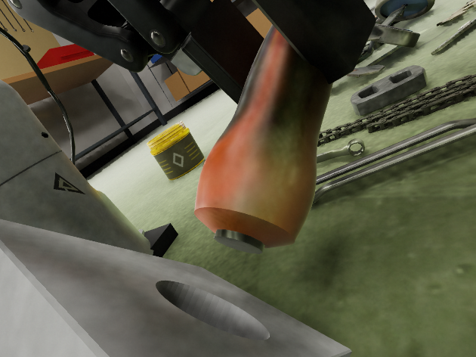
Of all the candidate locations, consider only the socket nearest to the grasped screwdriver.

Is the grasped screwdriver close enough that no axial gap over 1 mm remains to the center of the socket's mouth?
no
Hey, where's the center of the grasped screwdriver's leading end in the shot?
(237, 245)
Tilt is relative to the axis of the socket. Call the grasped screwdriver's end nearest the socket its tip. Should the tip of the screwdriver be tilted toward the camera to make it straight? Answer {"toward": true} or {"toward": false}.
{"toward": false}
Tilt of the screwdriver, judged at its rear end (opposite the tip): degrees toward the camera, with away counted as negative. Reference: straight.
-12°
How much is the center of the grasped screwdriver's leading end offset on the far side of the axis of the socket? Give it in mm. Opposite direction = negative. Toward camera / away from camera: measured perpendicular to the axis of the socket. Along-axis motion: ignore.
-0.1
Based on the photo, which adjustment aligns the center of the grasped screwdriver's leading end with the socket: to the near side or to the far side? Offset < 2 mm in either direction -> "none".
none
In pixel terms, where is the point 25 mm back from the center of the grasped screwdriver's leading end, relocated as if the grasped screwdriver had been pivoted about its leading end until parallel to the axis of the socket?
(273, 161)
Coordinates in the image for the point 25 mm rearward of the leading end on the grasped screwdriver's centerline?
(262, 164)
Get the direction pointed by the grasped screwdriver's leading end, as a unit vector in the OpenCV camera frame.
[-0.31, 0.93, -0.21]
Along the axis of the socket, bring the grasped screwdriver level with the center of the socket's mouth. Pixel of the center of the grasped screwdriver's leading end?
(211, 306)
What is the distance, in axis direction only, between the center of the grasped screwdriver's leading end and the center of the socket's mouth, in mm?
18.2
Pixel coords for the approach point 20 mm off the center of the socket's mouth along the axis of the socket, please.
(241, 239)
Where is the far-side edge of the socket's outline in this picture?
(216, 296)
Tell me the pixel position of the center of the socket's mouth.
(212, 306)
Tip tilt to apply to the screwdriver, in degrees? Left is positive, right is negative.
+6°
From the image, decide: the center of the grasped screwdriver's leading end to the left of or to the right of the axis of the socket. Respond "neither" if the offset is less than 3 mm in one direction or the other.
neither
